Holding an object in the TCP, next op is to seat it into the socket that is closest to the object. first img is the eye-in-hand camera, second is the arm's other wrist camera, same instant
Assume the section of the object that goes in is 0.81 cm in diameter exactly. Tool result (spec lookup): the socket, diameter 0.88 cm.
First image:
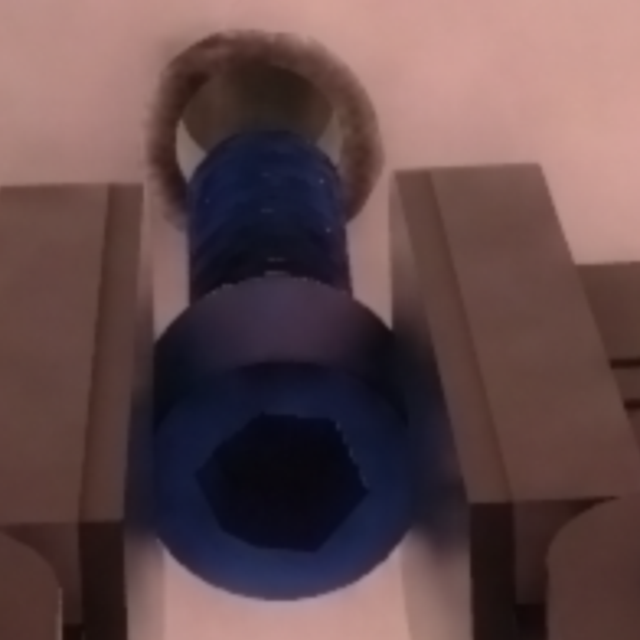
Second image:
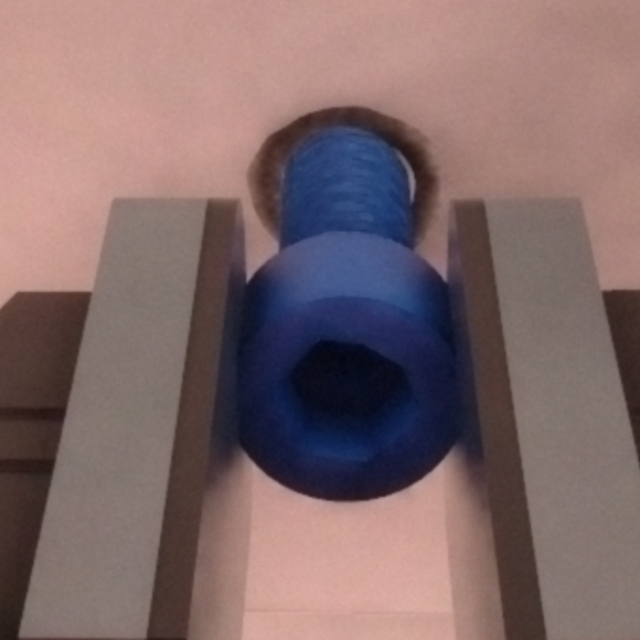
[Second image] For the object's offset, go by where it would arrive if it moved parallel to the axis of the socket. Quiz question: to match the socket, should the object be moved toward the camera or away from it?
Away from it

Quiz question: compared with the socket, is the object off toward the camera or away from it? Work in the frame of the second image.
Toward it

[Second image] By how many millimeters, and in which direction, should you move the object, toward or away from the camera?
2.0 mm away from the camera

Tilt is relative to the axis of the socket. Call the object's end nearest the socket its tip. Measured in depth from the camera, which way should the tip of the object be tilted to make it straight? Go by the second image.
Toward the camera

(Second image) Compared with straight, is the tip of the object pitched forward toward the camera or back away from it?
The tip is pitched back away from the camera.

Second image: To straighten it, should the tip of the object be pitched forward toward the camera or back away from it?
The tip should be pitched forward toward the camera.
